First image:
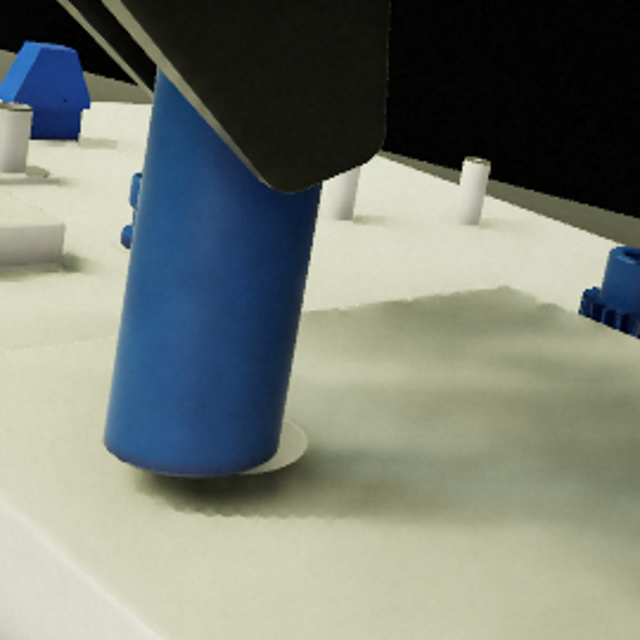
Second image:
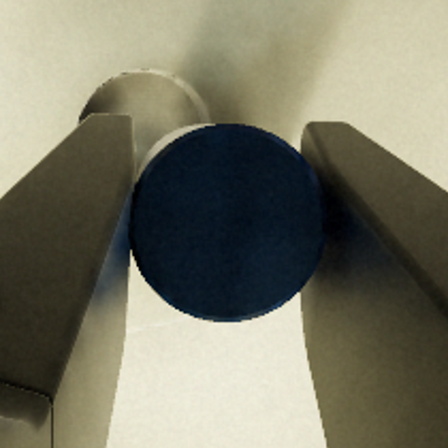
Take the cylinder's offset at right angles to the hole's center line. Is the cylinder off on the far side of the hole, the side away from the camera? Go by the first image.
No
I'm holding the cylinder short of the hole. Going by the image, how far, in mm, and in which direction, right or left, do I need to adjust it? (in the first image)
3 mm, right
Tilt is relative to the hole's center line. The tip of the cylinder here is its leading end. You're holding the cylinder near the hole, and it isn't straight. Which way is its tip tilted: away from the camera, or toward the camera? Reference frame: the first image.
toward
